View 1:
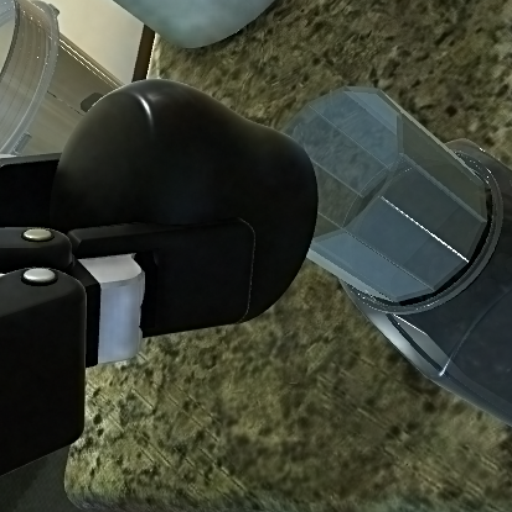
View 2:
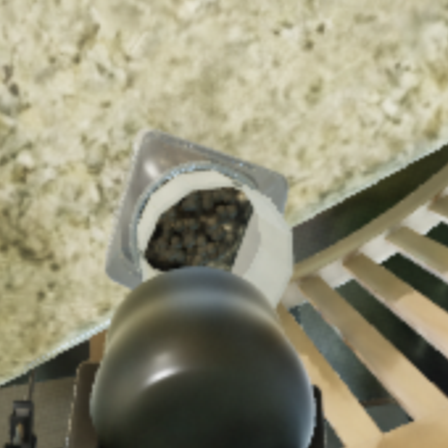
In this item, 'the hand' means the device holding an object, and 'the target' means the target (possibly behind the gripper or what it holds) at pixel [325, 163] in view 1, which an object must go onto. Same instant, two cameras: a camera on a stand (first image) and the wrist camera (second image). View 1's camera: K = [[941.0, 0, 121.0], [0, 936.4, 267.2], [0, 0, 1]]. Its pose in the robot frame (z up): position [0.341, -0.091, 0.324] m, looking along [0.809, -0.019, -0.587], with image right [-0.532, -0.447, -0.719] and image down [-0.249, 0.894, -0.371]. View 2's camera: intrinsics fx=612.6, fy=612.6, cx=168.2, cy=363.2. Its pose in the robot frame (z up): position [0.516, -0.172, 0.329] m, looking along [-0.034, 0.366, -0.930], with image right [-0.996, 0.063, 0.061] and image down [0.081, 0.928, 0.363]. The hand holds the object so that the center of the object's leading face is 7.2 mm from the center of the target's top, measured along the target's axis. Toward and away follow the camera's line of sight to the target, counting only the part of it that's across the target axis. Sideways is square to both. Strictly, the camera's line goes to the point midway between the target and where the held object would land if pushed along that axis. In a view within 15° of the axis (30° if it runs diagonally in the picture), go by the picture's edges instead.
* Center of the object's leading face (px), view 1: [242, 227]
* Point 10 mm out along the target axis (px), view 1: [299, 144]
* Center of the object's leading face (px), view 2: [194, 350]
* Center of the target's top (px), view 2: [217, 261]
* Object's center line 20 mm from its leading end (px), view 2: [199, 392]
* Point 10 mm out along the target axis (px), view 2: [222, 270]
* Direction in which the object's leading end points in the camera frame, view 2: [-0.02, -0.51, 0.86]
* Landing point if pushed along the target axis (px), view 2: [191, 341]
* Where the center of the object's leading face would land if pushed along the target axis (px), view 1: [262, 239]
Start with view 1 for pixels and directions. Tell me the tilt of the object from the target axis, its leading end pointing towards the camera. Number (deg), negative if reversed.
1
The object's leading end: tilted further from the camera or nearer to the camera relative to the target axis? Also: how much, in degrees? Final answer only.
1° nearer
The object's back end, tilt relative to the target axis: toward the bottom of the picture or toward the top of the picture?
Down
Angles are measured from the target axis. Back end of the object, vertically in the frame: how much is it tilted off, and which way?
10°, down
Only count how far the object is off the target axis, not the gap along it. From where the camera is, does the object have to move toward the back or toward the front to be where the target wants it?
front
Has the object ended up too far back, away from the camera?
Yes
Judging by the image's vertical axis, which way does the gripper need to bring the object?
Up
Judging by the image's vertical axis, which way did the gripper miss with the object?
Down
